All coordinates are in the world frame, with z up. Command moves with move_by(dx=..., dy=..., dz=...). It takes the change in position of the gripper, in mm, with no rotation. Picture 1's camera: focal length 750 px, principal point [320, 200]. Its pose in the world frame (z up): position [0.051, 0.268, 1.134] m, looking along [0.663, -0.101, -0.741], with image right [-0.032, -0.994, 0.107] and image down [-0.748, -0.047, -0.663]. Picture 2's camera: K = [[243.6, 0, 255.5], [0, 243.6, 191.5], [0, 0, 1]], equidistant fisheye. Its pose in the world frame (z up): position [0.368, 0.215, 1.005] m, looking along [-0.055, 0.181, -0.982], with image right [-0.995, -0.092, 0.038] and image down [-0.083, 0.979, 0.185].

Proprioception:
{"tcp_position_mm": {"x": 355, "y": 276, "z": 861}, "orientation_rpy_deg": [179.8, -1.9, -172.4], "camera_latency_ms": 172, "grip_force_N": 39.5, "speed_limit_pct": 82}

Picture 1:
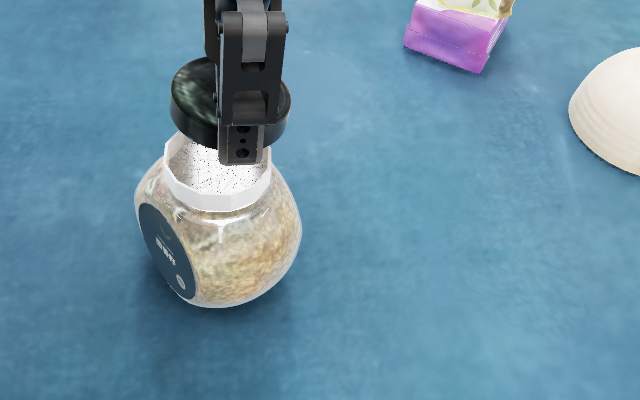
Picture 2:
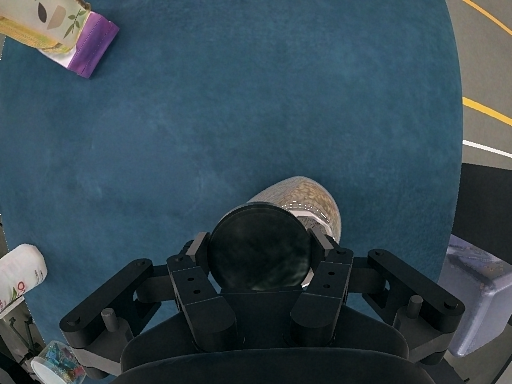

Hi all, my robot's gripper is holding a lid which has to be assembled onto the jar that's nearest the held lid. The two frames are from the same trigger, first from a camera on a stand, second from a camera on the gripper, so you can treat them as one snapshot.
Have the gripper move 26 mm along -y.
move_by(dx=0, dy=-26, dz=0)
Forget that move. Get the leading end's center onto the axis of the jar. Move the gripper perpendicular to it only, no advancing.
move_by(dx=-27, dy=4, dz=0)
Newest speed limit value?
82%
